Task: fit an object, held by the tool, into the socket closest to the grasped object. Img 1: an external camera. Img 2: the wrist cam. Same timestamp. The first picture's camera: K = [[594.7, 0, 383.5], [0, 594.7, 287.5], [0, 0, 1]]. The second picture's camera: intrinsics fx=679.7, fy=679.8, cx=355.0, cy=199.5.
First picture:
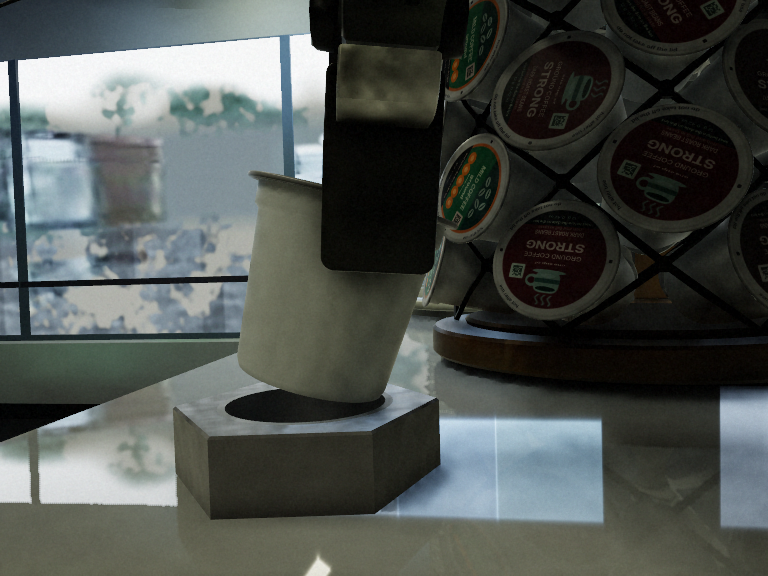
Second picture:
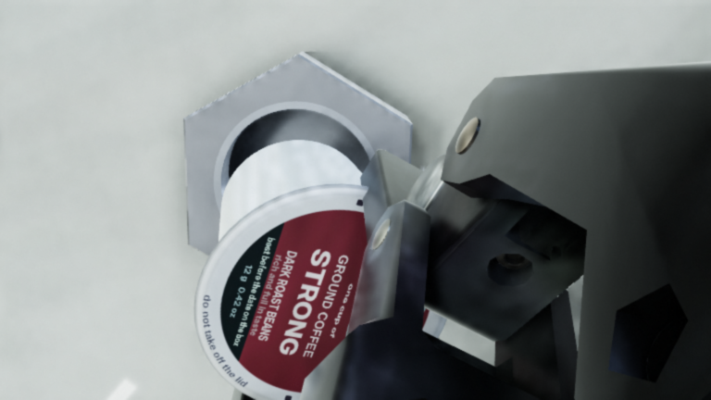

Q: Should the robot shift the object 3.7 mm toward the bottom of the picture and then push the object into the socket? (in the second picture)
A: No. That move goes the wrong way. Swing the object's rear end 12 degrees to the left and 11 degrees toward the top of the picture, pivoting on its leading end. Shift the object 3.7 mm toward the top of the picture. Then push it straight in.
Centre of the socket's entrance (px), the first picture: [306, 401]
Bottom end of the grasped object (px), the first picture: [310, 377]
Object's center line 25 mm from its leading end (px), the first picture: [335, 278]
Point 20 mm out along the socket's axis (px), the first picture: [303, 321]
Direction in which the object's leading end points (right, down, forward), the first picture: [-0.25, 0.97, 0.08]
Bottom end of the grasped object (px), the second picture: [295, 206]
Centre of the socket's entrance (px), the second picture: [297, 186]
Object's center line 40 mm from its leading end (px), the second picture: [325, 293]
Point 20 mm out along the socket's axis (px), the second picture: [292, 206]
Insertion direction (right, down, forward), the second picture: [-0.02, -0.25, 0.97]
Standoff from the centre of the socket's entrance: 6.6 mm
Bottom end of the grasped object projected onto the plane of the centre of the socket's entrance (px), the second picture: [296, 200]
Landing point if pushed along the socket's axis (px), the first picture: [311, 404]
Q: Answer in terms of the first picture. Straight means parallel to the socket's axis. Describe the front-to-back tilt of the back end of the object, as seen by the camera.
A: Leaning toward the camera
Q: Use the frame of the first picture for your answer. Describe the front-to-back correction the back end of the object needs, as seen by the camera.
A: Leaning away from the camera
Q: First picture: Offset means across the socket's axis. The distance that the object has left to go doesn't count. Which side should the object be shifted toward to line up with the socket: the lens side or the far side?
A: the far side
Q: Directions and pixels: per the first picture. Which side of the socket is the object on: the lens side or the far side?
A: the lens side
